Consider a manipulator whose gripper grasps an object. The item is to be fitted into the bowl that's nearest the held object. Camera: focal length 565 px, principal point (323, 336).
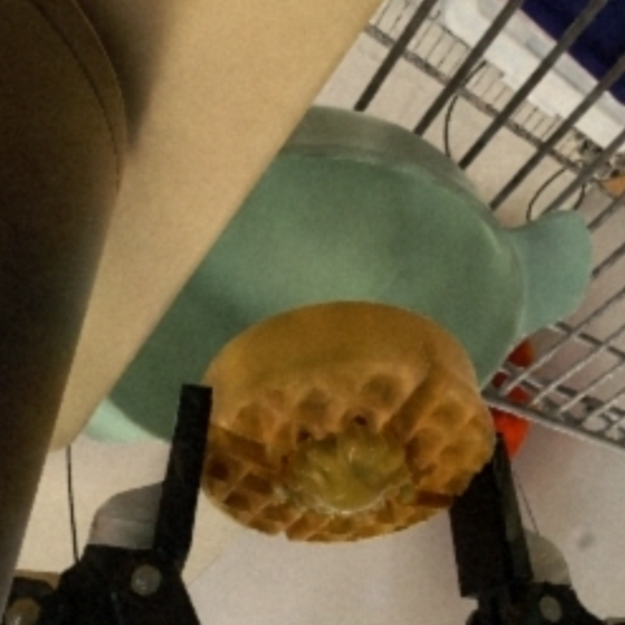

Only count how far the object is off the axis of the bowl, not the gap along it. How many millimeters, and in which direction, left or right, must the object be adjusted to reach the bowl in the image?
6.7 mm, left

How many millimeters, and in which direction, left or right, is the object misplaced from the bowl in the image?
6.7 mm, right

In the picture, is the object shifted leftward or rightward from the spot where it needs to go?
It's shifted rightward.

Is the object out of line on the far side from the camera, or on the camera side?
On the far side from the camera, 8.1 mm.

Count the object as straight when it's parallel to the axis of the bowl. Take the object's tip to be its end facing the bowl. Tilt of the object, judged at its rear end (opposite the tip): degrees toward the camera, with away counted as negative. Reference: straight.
4.0°
